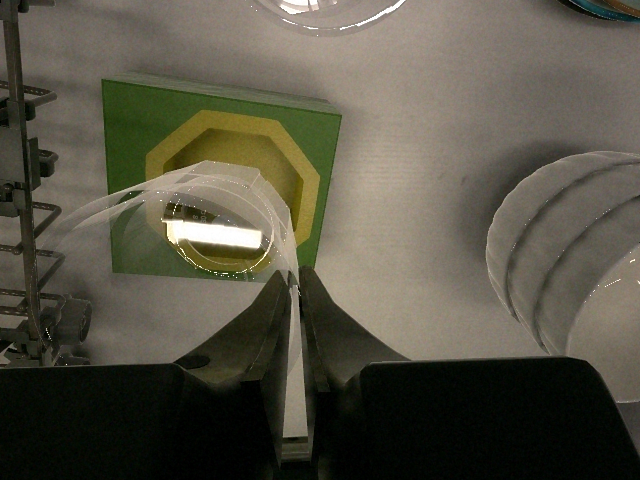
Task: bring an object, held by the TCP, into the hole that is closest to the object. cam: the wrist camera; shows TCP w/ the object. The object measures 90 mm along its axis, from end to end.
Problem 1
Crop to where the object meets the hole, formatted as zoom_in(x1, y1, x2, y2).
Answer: zoom_in(50, 40, 440, 430)
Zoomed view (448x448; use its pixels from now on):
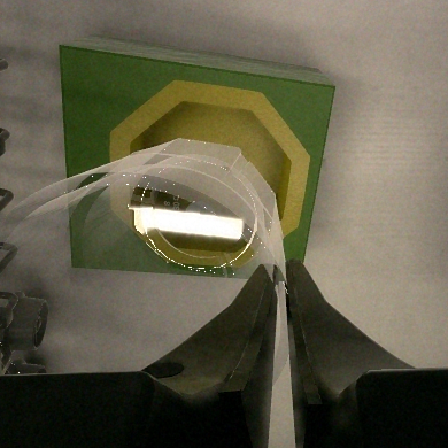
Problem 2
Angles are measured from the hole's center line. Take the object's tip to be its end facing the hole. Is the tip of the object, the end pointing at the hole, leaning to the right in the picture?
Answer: Yes
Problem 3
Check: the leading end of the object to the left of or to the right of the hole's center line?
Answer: Left
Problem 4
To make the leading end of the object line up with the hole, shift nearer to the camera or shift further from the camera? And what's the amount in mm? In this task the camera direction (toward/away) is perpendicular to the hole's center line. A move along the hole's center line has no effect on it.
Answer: 11.2 mm nearer
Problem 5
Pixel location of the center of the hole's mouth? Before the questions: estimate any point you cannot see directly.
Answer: (211,183)
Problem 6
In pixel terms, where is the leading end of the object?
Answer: (203,210)
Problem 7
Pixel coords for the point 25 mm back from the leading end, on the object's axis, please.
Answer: (190,231)
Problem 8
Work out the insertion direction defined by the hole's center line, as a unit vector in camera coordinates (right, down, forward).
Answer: [-0.13, -0.45, 0.89]
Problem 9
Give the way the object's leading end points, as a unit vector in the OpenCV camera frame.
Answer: [-0.01, -0.38, 0.93]
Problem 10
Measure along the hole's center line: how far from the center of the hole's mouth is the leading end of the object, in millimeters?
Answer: 5.8 mm
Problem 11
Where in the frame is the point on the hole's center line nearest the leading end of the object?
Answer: (210,187)
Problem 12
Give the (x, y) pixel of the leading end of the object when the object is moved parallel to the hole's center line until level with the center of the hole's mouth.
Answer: (204,205)
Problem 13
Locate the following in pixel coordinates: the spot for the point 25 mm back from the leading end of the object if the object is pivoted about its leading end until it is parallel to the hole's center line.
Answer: (199,236)
